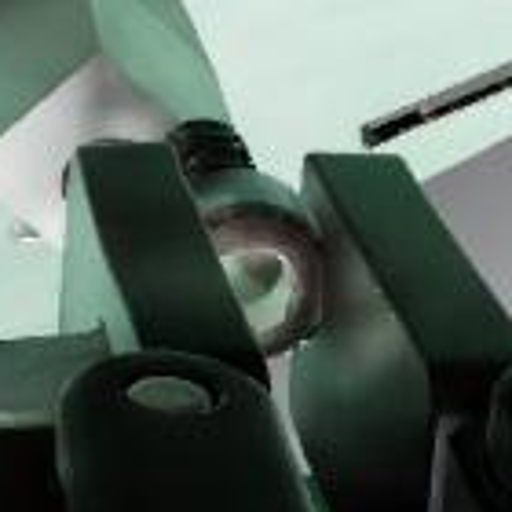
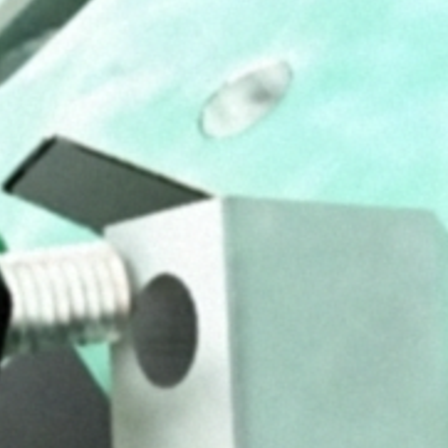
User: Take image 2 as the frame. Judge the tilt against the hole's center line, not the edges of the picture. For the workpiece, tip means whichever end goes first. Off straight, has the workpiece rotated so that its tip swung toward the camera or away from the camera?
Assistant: Toward the camera

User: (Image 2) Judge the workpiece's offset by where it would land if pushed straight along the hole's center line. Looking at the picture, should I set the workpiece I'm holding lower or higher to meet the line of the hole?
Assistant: lower

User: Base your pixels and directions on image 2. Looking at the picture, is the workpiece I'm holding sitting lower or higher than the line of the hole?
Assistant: higher

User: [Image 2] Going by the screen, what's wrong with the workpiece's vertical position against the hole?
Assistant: It's high

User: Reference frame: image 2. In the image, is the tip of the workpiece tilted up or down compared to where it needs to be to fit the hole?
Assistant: up

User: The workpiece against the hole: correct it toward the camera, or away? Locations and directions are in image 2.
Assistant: toward the camera
